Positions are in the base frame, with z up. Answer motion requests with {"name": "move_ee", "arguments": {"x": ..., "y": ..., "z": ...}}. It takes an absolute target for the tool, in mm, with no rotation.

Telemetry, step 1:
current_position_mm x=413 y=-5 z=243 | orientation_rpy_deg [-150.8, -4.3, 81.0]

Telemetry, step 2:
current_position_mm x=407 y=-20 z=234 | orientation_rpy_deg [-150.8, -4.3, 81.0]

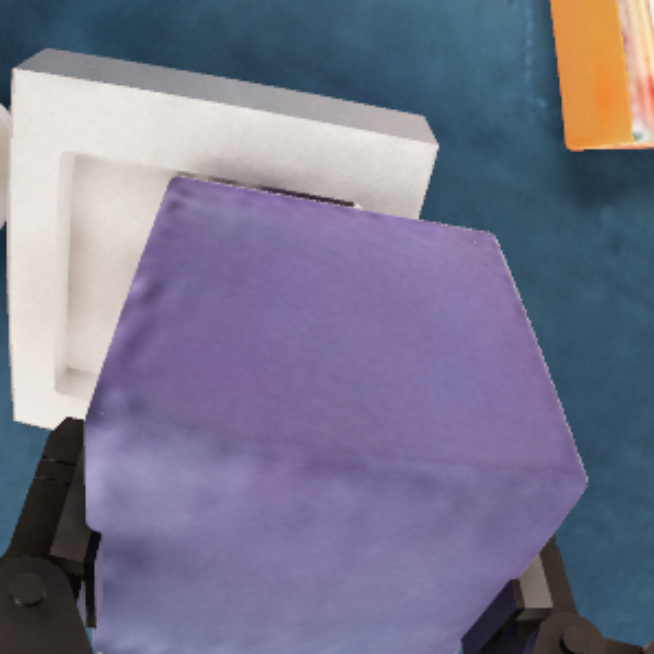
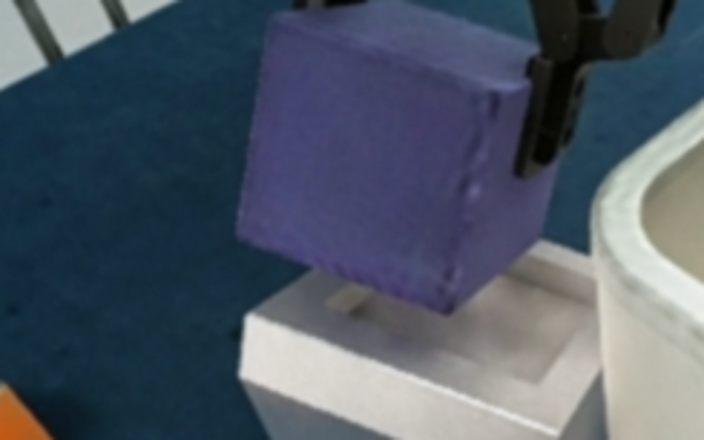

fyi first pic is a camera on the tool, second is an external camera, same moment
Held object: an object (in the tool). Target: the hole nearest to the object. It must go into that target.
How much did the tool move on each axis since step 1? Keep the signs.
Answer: x=-6 y=-15 z=-9
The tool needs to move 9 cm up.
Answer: {"name": "move_ee", "arguments": {"x": 407, "y": -20, "z": 324}}
